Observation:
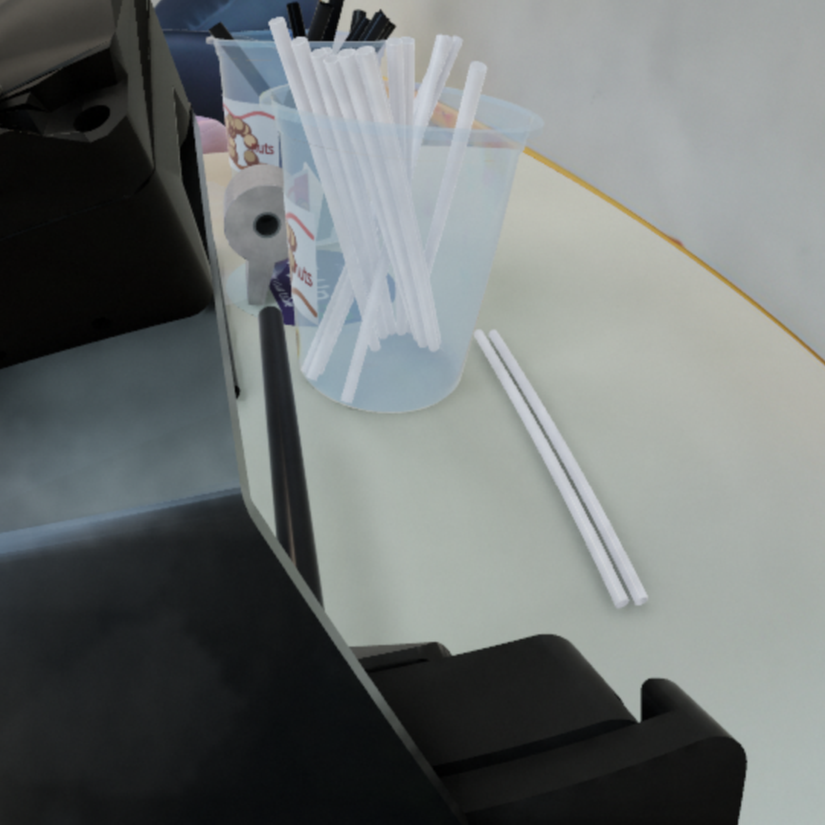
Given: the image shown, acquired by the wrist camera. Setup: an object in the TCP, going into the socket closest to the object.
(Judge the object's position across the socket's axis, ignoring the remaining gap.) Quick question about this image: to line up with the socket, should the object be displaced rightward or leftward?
It should be displaced rightward.
